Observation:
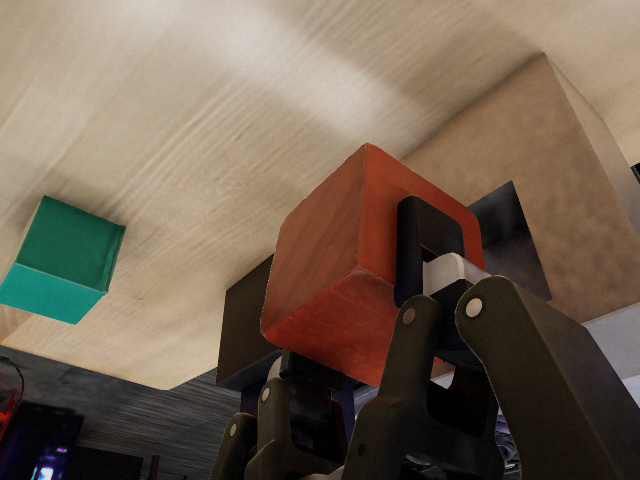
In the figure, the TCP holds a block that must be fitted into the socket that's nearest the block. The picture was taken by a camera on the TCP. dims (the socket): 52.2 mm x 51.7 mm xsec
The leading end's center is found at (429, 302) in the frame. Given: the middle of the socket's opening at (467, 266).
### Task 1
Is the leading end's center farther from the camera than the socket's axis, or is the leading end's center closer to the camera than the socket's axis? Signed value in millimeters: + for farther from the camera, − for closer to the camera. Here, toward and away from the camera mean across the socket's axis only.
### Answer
-7.1
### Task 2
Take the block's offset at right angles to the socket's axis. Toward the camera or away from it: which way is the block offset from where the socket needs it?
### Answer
Toward
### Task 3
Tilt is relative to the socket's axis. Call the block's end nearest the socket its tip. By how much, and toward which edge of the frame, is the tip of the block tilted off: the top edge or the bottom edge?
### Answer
2° toward the bottom edge
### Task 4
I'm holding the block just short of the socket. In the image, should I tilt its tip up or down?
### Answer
Up
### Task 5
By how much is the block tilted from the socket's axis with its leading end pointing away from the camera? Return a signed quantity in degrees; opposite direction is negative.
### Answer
-9
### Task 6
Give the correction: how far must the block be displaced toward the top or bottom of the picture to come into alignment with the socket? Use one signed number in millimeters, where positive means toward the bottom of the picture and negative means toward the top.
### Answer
-18.0 mm
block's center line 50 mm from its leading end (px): (313, 238)
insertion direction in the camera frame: [0.76, 0.38, 0.53]
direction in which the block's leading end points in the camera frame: [0.80, 0.45, 0.40]
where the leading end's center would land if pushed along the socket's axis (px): (456, 316)
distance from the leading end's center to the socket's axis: 19.4 mm
